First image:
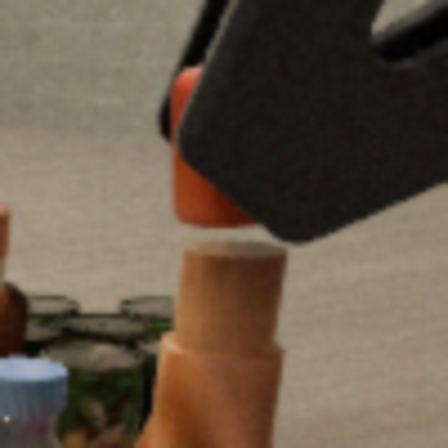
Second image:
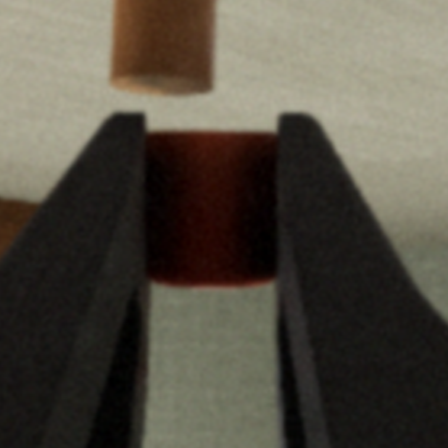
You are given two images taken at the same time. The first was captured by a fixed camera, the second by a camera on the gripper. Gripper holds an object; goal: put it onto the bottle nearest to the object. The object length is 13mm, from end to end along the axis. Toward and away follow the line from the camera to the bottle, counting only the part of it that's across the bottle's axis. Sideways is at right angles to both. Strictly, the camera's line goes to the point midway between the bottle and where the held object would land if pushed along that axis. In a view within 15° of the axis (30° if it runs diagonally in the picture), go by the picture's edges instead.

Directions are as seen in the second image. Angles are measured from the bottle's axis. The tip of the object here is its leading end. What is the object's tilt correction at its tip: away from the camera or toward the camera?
The tip needs 8° away from the camera.
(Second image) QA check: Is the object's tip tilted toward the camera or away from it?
The tip is tilted 8° toward the camera.
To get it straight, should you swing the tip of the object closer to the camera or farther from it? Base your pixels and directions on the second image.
farther
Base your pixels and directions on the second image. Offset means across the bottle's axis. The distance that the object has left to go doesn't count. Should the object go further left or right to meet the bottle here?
left
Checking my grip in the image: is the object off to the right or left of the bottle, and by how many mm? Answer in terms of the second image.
Right, 4.5 mm
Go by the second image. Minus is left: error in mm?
4.5 mm
